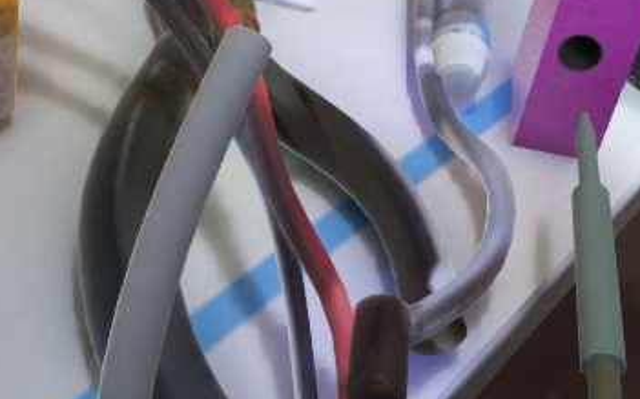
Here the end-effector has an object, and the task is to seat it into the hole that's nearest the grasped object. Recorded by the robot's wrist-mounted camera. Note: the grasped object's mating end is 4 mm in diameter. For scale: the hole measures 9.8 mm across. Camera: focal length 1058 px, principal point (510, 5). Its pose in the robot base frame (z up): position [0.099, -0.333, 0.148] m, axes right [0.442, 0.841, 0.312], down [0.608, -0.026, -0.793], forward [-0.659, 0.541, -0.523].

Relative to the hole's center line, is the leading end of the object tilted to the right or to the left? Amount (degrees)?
0°
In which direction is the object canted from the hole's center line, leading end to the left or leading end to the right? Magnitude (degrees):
0°
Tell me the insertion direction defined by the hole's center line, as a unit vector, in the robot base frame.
[-0.88, 0.47, 0.00]
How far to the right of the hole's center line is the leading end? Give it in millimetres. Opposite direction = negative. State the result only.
-0.3
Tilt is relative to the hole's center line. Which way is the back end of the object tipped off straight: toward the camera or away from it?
The back end is tipped toward the camera.
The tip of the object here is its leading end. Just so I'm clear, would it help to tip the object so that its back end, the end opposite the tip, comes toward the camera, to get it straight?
No
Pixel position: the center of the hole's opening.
(580, 53)
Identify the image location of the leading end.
(584, 113)
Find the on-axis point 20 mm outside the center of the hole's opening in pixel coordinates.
(584, 107)
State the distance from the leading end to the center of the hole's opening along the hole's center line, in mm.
22.2 mm
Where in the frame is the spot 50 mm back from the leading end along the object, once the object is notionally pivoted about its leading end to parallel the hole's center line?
(599, 293)
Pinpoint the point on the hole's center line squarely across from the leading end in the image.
(585, 113)
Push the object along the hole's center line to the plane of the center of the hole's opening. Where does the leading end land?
(579, 53)
